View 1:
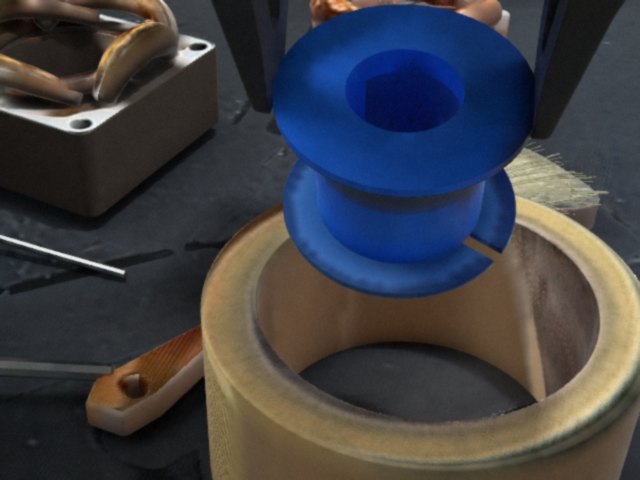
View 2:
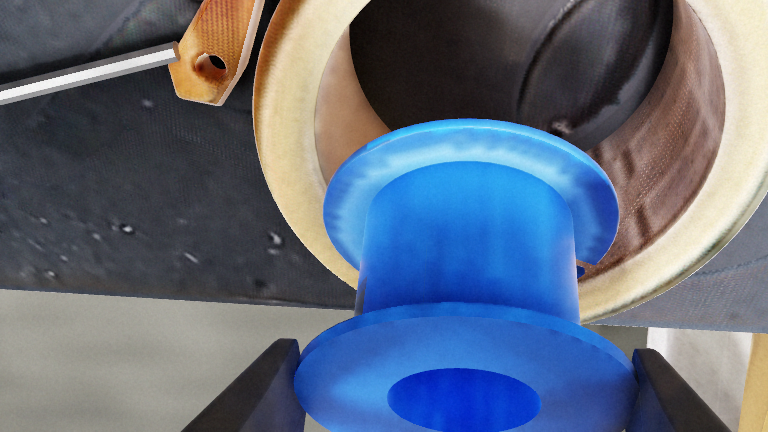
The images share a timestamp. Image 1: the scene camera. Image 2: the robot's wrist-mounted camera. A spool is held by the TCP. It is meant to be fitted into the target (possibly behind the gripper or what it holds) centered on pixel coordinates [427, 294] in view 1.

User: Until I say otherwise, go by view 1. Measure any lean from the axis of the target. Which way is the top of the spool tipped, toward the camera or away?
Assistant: toward
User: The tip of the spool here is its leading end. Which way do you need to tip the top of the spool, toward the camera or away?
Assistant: away
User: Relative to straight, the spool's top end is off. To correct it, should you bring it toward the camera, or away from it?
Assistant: away
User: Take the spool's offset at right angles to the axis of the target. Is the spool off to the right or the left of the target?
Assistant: It's off to the left.
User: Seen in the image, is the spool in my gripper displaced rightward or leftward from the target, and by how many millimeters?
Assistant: Leftward, 8.5 mm
